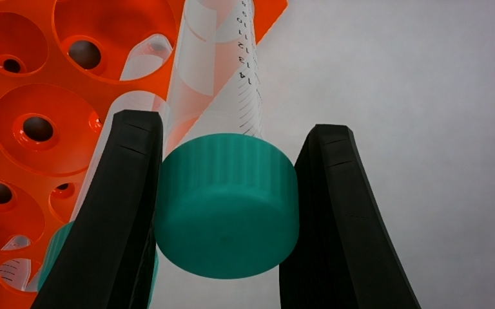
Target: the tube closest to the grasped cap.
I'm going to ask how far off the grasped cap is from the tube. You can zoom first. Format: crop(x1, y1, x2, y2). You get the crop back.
crop(100, 50, 330, 280)
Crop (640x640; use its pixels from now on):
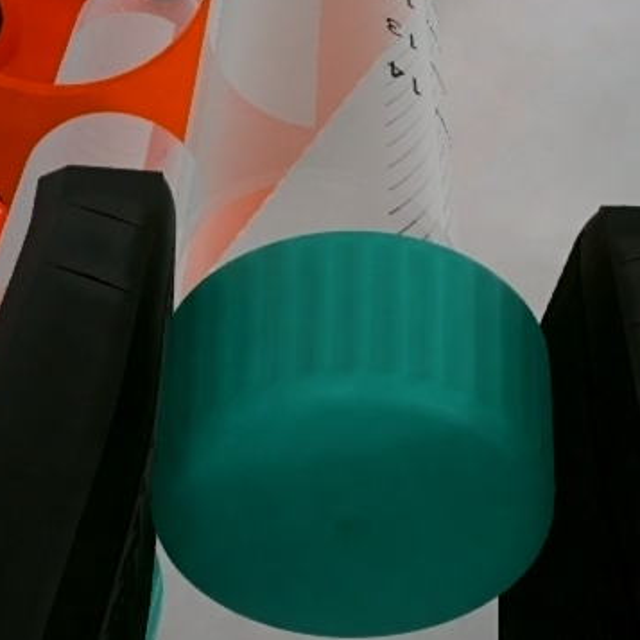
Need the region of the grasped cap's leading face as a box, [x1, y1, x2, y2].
[158, 228, 549, 499]
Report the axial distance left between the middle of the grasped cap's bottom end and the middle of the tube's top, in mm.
2.9
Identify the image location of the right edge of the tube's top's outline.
(467, 302)
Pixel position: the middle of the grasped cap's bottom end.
(354, 374)
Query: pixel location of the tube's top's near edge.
(313, 166)
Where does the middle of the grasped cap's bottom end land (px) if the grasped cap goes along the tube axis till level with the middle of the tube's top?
(354, 343)
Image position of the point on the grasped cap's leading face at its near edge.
(357, 226)
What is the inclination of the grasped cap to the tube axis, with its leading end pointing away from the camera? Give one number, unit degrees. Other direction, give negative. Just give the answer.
-8
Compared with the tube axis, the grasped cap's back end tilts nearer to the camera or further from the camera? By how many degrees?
8° further
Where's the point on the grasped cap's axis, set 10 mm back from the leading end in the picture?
(353, 518)
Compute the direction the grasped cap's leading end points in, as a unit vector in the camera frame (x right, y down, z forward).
[-0.02, -0.68, 0.73]
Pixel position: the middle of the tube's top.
(313, 300)
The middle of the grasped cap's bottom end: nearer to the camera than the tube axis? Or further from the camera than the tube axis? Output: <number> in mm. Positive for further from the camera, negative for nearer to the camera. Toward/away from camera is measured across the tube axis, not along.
2.9
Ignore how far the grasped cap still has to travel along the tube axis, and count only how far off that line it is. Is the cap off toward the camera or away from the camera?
away from the camera
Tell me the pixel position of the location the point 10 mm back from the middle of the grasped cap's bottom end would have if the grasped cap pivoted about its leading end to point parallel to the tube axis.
(355, 497)
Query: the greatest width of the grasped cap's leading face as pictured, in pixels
391
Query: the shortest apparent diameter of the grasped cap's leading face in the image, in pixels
272
